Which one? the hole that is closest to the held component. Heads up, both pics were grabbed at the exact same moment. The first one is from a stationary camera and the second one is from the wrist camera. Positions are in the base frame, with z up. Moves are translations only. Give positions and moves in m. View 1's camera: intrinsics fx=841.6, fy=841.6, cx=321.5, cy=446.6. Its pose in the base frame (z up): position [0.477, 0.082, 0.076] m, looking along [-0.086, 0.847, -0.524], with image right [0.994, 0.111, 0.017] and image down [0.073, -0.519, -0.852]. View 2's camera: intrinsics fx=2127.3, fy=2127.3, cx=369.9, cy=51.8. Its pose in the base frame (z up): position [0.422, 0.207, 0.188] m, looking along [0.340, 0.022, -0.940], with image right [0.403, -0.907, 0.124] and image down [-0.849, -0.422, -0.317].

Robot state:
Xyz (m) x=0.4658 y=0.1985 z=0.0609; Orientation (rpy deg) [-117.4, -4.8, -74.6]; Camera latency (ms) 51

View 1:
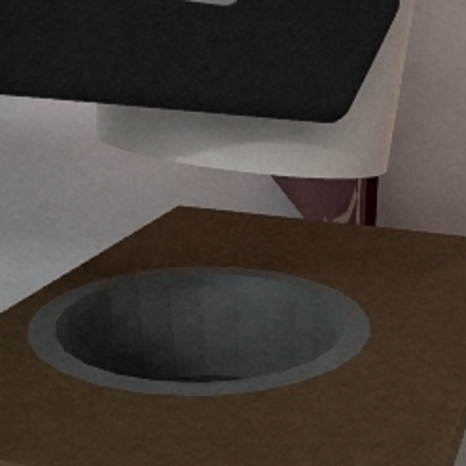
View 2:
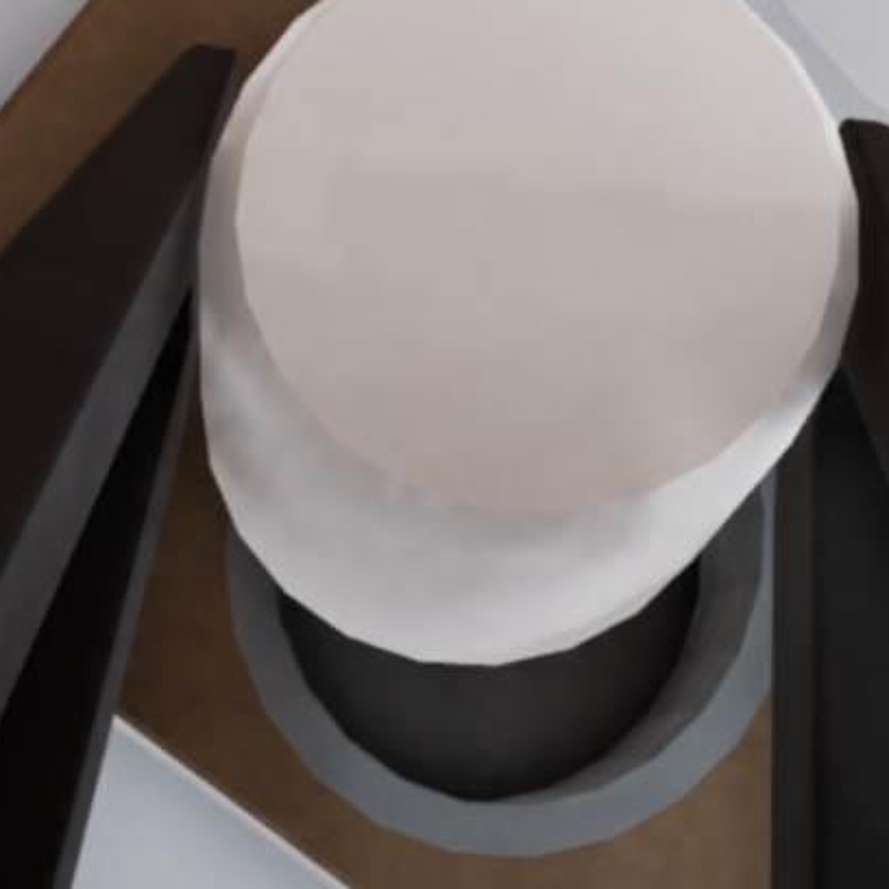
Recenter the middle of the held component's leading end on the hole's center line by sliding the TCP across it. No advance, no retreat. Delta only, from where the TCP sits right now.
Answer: x=-0.0046 y=-0.0092 z=0.0000
